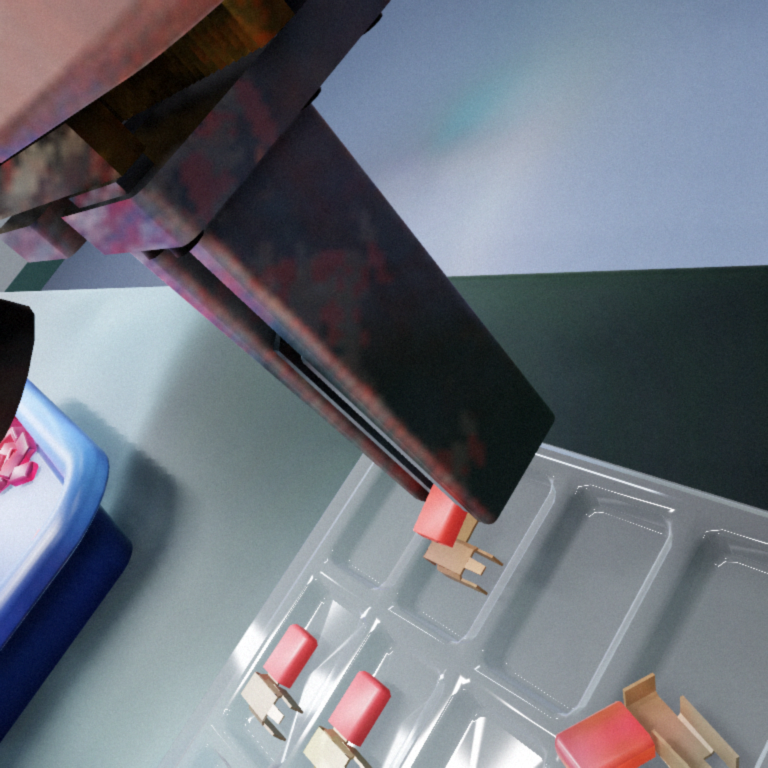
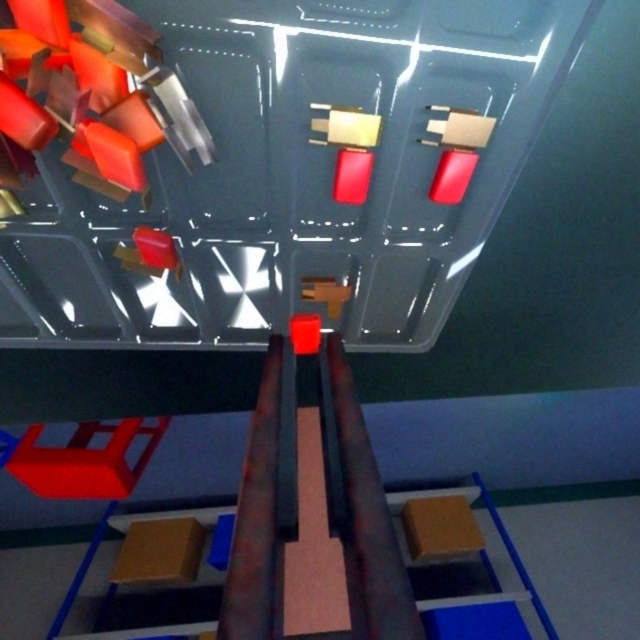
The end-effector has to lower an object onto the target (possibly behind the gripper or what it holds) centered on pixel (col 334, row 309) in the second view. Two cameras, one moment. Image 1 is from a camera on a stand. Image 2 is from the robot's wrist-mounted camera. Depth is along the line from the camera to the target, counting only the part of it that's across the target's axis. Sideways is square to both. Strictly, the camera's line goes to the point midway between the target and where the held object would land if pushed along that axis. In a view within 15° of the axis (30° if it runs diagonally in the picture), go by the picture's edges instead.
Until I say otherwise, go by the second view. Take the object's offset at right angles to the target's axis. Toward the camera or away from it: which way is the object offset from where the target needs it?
Toward
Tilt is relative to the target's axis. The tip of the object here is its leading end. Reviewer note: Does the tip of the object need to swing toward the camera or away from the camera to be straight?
The tip needs to swing 7° toward the camera.
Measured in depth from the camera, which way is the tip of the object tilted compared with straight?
Away from the camera
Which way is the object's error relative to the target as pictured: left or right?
Left
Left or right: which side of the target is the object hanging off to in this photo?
left
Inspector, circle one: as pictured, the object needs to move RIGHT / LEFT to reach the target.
Right
